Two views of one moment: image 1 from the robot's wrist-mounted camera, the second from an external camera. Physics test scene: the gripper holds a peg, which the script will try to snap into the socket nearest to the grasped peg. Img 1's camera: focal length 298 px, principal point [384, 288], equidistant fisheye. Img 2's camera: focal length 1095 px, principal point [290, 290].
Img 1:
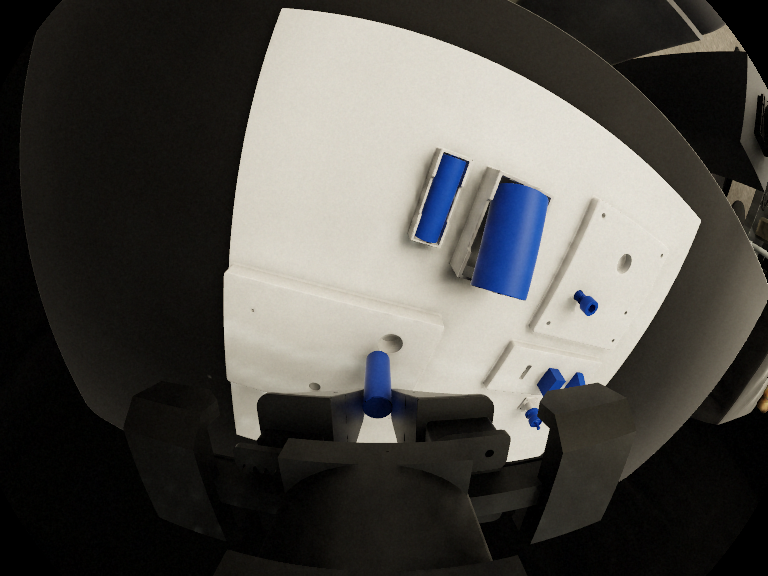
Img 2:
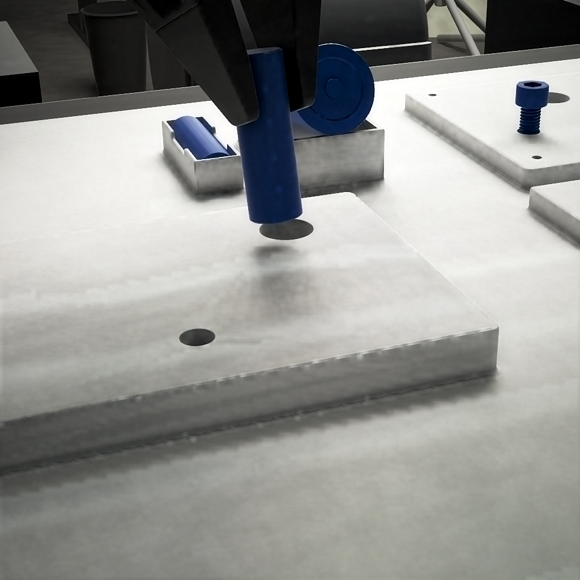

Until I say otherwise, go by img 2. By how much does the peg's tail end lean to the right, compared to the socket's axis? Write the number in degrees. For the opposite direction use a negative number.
-5.9
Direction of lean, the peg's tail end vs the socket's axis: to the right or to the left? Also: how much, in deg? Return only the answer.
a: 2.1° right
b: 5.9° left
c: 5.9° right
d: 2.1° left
b
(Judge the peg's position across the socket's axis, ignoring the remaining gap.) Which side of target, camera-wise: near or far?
Near.
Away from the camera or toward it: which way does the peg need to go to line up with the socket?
away
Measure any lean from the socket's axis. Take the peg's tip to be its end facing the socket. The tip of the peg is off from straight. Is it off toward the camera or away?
toward
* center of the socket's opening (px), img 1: [390, 344]
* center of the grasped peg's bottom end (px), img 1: [377, 360]
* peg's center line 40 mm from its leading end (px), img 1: [377, 397]
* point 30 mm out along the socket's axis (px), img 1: [392, 375]
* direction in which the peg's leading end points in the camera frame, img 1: [-0.01, -0.31, 0.95]
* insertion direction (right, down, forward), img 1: [-0.02, -0.47, 0.88]
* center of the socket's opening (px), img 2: [286, 228]
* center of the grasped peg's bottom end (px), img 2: [276, 217]
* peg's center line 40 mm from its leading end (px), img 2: [258, 83]
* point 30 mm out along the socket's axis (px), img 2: [284, 136]
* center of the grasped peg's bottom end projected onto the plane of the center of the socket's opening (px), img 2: [277, 243]
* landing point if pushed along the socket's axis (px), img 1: [377, 352]
